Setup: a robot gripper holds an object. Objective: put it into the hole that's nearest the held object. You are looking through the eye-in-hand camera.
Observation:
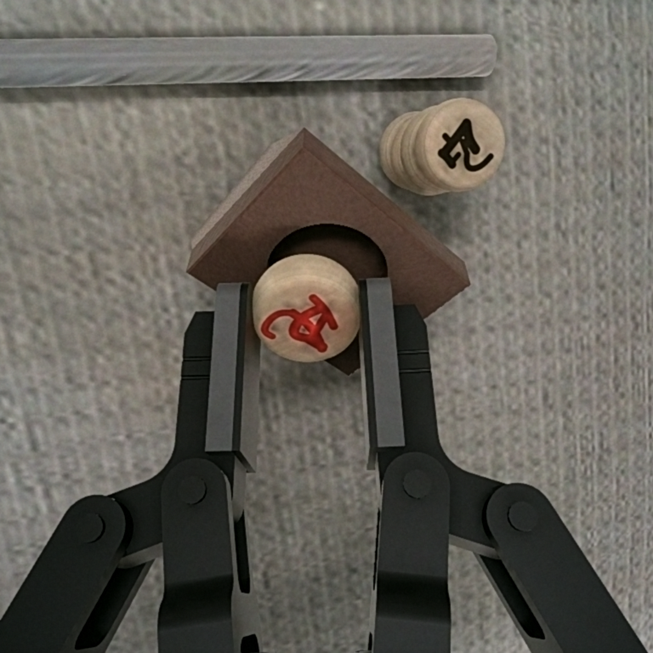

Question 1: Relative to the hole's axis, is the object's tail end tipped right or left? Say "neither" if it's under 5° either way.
neither
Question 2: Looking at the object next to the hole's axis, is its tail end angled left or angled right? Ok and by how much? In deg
0.0°
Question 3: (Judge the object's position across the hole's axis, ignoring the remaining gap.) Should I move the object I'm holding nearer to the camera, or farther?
I should move it farther.
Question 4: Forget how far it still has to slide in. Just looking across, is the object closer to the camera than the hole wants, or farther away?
closer
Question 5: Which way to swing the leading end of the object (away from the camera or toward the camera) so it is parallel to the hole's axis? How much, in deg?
Toward, 4.9°
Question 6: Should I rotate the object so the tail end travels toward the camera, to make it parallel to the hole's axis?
No
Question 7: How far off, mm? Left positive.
4.6 mm
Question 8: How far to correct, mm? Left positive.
-4.6 mm
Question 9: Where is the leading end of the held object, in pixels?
[307, 295]
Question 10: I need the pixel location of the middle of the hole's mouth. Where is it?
[326, 275]
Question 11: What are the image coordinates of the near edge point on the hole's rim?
[328, 223]
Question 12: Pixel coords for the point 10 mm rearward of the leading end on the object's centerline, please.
[306, 320]
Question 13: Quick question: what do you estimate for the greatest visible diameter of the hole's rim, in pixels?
121 px
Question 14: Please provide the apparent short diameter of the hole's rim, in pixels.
97 px
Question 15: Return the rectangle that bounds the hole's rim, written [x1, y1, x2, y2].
[266, 223, 387, 321]
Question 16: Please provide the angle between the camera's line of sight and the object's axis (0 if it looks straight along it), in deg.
34.1°
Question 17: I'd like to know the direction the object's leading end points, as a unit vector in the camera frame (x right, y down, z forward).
[0.00, -0.60, 0.80]
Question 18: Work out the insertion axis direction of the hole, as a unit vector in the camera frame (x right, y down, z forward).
[0.00, -0.67, 0.75]
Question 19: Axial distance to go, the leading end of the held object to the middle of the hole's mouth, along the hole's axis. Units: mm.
11.3 mm
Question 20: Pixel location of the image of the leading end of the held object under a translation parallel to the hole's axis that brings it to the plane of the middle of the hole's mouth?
[308, 266]
